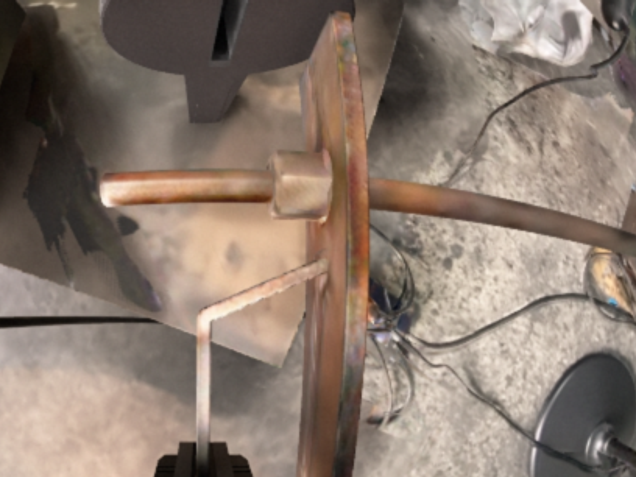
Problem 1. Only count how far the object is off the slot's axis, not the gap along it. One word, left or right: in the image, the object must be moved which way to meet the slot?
left
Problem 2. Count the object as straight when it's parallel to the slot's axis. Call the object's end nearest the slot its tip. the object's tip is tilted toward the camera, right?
no
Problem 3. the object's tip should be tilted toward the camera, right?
yes
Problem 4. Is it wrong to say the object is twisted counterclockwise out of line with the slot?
No
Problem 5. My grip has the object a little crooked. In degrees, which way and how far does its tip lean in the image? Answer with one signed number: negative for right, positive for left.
-3°
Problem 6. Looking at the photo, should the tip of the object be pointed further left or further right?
It should be pointed further left.
